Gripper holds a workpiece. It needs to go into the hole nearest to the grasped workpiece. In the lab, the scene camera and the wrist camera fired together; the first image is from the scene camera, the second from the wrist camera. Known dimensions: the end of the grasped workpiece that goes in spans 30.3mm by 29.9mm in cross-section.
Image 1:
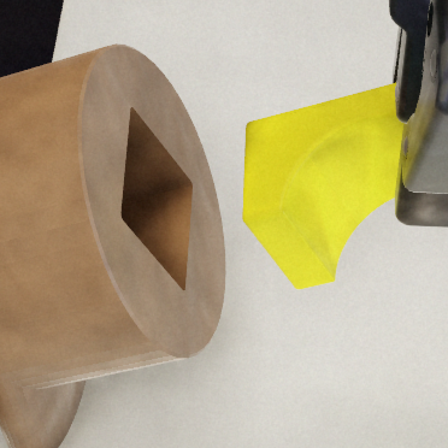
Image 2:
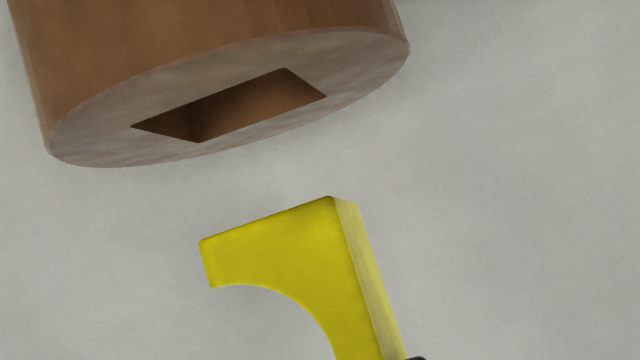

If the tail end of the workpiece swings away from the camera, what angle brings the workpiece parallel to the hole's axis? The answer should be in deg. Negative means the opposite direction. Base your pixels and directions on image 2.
+1
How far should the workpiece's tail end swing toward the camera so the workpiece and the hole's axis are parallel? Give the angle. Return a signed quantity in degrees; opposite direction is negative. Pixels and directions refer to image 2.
-1
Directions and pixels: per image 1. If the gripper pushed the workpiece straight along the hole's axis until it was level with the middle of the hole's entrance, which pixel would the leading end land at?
(180, 228)
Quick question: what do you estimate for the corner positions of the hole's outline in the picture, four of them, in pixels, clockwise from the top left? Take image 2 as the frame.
(127, 126), (285, 66), (327, 97), (199, 143)
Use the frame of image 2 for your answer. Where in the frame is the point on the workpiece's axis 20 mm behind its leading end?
(309, 306)
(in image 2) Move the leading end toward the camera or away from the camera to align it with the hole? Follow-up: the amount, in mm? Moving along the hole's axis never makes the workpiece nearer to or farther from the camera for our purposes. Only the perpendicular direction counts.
11.3 mm toward
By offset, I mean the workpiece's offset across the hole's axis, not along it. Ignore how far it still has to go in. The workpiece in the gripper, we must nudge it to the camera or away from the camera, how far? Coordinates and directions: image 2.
To the camera, 11.3 mm.
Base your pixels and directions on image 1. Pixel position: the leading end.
(269, 207)
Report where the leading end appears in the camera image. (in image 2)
(282, 218)
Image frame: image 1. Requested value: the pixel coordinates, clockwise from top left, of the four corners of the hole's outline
(130, 104), (192, 183), (185, 293), (120, 217)
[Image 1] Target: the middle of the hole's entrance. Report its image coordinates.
(158, 199)
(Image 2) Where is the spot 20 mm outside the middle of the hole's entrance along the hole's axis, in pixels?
(263, 202)
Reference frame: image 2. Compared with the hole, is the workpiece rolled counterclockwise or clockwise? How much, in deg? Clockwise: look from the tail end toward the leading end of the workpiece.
1° clockwise
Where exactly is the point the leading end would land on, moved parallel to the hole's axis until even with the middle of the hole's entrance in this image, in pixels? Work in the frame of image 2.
(252, 119)
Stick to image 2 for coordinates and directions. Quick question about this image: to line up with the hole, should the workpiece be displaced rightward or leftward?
It should be displaced leftward.
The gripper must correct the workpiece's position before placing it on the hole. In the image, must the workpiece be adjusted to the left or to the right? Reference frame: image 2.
To the left
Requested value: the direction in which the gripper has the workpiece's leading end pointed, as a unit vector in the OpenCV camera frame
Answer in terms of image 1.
[-0.88, 0.23, 0.42]
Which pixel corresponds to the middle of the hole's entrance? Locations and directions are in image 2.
(236, 110)
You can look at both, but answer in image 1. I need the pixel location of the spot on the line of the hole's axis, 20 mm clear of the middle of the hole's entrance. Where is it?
(235, 179)
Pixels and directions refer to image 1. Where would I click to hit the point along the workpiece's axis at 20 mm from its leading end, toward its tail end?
(349, 185)
